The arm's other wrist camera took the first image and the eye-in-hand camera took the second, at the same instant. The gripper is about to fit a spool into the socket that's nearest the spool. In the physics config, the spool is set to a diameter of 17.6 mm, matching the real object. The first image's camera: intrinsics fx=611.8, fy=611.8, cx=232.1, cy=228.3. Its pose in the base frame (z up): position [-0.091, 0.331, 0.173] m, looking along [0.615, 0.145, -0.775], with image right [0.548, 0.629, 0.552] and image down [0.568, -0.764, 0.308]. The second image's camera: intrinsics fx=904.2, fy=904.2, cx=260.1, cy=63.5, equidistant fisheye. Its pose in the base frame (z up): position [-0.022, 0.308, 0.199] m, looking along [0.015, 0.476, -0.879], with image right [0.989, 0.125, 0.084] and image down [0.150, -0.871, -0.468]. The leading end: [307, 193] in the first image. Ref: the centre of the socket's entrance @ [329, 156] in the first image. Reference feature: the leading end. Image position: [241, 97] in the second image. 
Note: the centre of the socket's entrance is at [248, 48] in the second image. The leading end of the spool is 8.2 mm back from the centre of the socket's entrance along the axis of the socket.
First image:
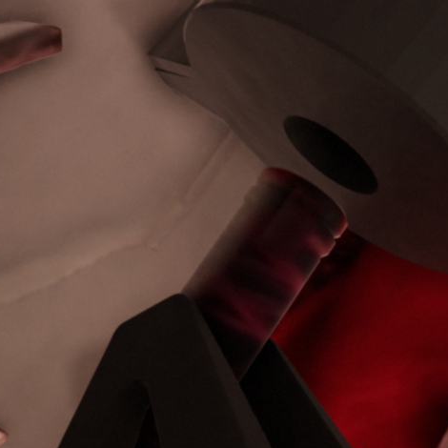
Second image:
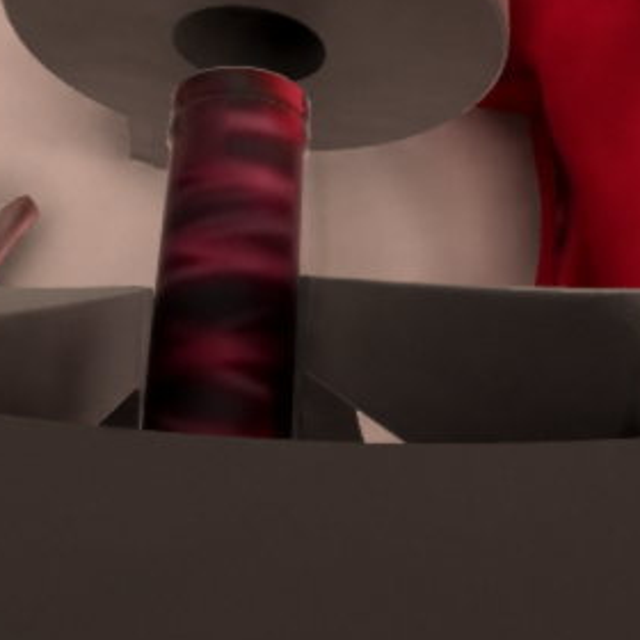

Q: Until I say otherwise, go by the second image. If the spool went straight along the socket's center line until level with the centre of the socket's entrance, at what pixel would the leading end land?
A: [250, 42]

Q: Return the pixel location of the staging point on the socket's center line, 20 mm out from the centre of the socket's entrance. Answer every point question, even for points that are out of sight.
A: [227, 187]

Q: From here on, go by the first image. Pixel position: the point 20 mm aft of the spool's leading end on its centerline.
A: [242, 288]

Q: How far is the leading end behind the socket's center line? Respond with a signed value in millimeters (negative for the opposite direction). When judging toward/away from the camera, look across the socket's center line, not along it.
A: -1

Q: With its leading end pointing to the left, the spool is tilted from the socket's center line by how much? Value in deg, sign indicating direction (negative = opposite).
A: 4.5

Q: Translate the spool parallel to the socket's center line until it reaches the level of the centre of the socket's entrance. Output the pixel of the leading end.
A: [335, 158]

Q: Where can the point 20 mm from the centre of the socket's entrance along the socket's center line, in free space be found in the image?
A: [259, 242]

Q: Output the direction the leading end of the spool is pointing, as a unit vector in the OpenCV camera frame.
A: [0.57, -0.81, 0.14]

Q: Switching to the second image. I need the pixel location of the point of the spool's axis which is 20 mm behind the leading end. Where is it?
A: [230, 246]

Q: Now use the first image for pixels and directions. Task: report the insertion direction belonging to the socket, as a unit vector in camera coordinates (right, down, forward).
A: [0.63, -0.76, 0.14]

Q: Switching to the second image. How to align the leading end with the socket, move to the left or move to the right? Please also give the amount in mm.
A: 0 mm
